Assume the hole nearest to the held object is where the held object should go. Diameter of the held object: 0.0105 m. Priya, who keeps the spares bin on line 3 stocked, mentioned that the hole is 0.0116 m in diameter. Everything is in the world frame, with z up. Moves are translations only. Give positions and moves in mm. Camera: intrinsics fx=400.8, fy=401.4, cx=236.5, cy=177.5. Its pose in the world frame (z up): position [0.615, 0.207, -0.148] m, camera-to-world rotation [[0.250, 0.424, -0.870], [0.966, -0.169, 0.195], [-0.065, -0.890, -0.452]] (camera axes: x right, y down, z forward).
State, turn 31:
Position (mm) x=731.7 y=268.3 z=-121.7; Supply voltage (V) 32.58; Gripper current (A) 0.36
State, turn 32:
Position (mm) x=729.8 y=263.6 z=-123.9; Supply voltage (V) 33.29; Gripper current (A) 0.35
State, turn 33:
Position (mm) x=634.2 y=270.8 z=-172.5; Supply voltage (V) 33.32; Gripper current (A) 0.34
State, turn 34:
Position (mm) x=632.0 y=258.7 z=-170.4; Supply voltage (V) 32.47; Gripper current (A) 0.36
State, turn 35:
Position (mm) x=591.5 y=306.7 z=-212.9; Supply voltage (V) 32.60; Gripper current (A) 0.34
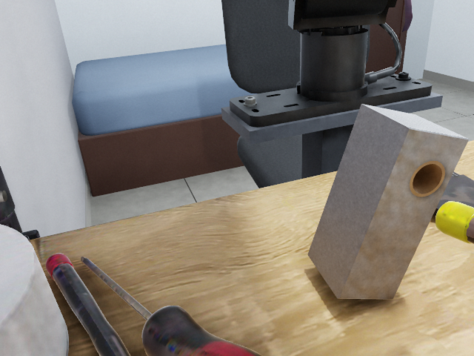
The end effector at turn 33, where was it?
x=634.2 y=270.8 z=-172.5

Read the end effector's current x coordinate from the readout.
591.5

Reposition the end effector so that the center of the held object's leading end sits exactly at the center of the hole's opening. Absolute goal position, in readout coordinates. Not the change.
x=573.5 y=314.3 z=-210.5
